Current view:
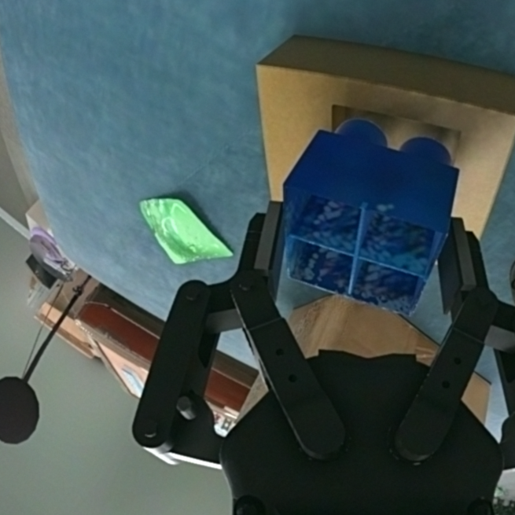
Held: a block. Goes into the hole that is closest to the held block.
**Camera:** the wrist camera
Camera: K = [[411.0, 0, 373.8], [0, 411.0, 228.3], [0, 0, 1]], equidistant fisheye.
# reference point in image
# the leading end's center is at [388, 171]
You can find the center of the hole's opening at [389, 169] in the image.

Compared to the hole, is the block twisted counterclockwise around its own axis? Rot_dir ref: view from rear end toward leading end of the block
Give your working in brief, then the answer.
Across its leading end, its midline runs from [336, 157] to [442, 187]
Matched to the hole, that would run from [335, 160] to [443, 184]
So it's rolled about 4° clockwise
Answer: No
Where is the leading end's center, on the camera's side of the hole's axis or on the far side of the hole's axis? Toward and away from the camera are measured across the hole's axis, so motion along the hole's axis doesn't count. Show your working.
Leading end at [388, 171], hole at [389, 169]
Gap along the axis ≈ 10.5 mm
Pushed straight in, it lands at [393, 160]
Its miss has a component of 9.7 px towards the camera
Scale that way ≈ 1.45 px/mm
Offset = 9.7 / 1.45 = 6.7 mm
Answer: Camera's side
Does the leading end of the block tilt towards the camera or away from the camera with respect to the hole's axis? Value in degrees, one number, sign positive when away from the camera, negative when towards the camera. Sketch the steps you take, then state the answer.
If it were straight, the block would be seen about 40° from end-on
It's seen about 41° from end-on
Its rear end leans 41 - 40 = 1° away from the camera, so its leading end points towards the camera
Answer: -1
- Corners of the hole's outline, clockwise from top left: [331, 103], [462, 131], [438, 226], [331, 200]
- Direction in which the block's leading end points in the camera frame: [0.27, -0.71, 0.65]
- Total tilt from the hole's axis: 1°
